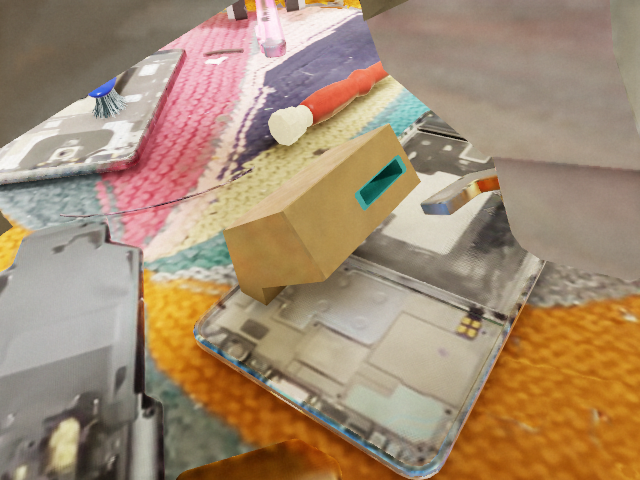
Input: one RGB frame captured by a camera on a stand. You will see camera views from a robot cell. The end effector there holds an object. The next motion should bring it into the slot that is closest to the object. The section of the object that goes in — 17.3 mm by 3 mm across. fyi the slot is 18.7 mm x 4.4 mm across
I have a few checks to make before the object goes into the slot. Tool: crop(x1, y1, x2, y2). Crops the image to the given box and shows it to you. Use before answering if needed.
crop(220, 60, 520, 360)
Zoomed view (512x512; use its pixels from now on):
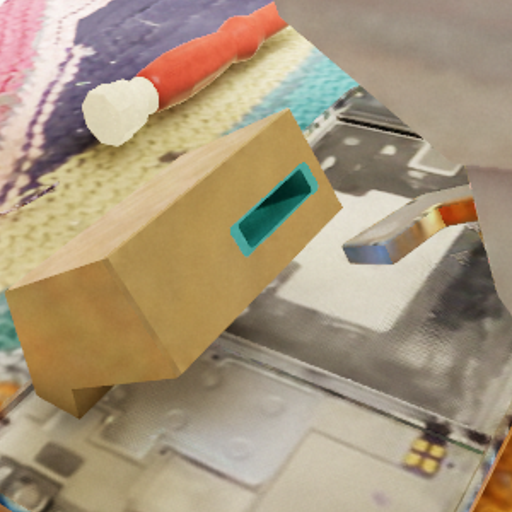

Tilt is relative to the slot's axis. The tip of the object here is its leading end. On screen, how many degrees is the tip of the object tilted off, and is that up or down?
3°, up

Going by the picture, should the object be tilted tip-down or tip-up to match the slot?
tip-down

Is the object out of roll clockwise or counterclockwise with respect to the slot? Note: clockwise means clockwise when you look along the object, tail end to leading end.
Clockwise

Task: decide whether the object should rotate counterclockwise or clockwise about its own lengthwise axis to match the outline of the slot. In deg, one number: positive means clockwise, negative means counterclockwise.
-6

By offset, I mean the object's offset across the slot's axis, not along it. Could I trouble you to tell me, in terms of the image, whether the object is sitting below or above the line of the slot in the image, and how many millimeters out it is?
Below, 7.6 mm

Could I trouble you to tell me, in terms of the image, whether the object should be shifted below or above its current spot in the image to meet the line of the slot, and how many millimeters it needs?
Above, 7.6 mm

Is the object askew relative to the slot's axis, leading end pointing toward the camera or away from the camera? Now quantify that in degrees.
Away, 12°

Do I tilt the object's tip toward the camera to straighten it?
Yes.

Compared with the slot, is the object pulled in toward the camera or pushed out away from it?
Pulled in

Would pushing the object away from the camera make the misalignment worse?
No

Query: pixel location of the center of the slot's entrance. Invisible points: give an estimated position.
[276, 207]

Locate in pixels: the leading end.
[377, 231]

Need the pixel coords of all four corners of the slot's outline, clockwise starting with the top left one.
[237, 225], [299, 167], [312, 190], [251, 249]

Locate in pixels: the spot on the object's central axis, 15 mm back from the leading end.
[463, 217]

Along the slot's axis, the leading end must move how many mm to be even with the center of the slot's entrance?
21.0 mm

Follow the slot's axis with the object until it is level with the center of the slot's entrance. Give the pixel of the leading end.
[268, 259]
